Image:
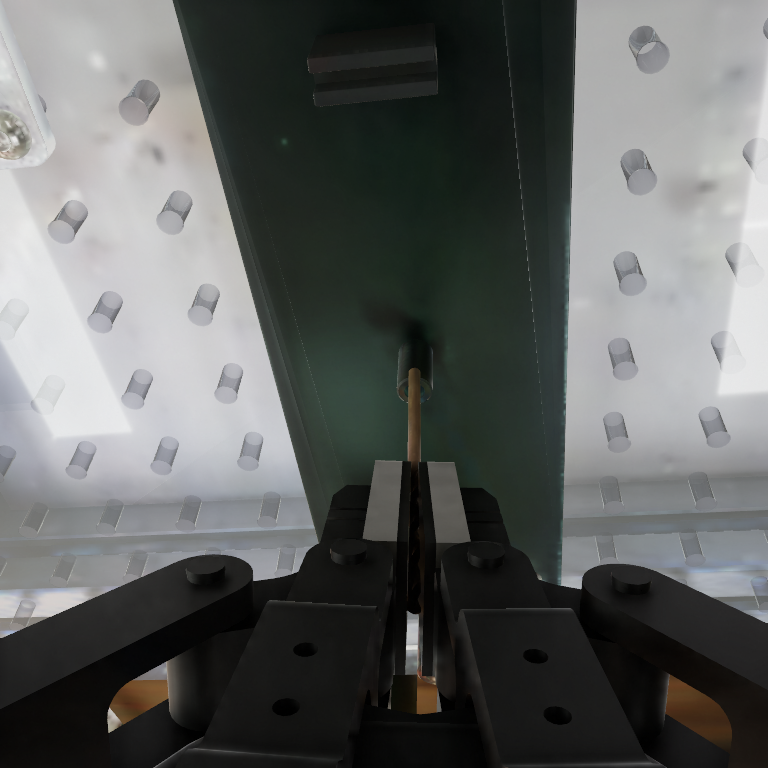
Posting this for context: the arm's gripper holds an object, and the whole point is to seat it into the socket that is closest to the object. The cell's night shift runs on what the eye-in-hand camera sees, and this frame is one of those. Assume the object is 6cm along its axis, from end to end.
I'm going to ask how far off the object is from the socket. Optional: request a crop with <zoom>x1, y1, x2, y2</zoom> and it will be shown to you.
<zoom>360, 290, 530, 460</zoom>
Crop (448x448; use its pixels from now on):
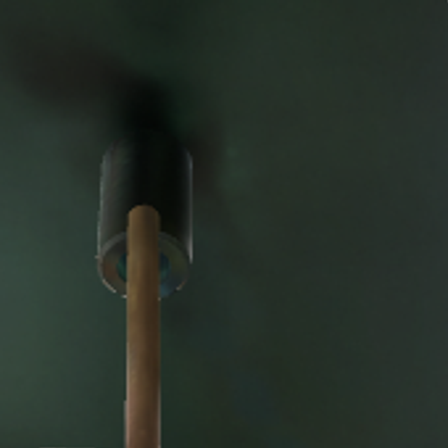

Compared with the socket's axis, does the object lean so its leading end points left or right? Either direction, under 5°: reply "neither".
neither

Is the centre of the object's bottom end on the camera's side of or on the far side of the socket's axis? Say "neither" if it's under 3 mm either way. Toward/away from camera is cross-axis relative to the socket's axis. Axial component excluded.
camera's side

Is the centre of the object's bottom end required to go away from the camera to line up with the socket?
yes

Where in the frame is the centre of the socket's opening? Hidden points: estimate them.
[143, 268]

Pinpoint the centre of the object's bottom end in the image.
[143, 215]

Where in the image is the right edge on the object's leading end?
[159, 215]

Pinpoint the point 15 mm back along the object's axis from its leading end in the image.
[143, 341]

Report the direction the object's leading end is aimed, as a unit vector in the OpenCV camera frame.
[0.03, -0.65, 0.76]

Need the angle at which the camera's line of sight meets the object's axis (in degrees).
40

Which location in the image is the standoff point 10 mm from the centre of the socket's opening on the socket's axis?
[141, 349]

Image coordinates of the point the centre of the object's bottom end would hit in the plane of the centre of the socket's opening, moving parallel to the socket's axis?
[144, 192]
